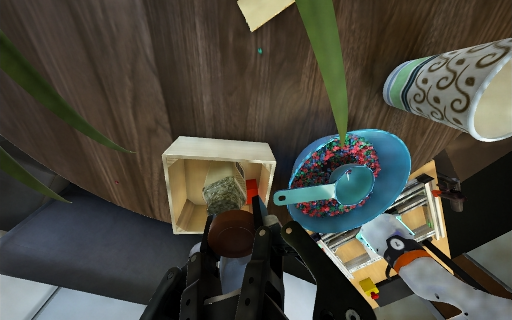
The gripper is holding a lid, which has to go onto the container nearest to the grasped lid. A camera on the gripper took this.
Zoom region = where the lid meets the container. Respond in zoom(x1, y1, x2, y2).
zoom(170, 180, 270, 280)
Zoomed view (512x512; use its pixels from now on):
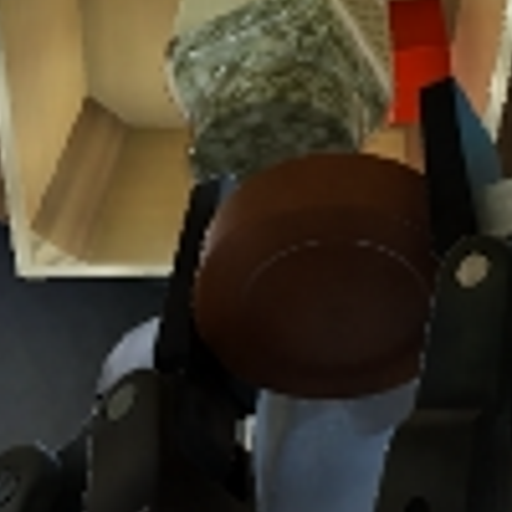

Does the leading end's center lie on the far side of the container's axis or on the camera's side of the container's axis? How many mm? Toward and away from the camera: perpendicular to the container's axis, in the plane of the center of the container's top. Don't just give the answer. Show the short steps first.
Leading end at (338, 252), container at (275, 169)
Gap along the axis ≈ 27.9 mm
Pushed straight on, it lands at (338, 136)
Its miss has a component of 33.8 px towards the camera
Scale that way ≈ 3.72 px/mm
Offset = 33.8 / 3.72 = 9.1 mm
So: 9.1 mm to the camera's side

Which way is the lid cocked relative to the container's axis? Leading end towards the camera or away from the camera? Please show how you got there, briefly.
If it were straight, the lid would be seen about 50° from end-on
It's seen about 48° from end-on
Its back end leans 50 - 48 = 2° towards the camera, so its leading end points away from the camera
So: Away
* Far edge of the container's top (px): (273, 233)
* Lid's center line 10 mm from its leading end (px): (335, 303)
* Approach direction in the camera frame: [-0.10, -0.46, 0.88]
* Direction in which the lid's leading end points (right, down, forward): [-0.07, -0.41, 0.91]
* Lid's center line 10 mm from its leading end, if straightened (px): (337, 305)
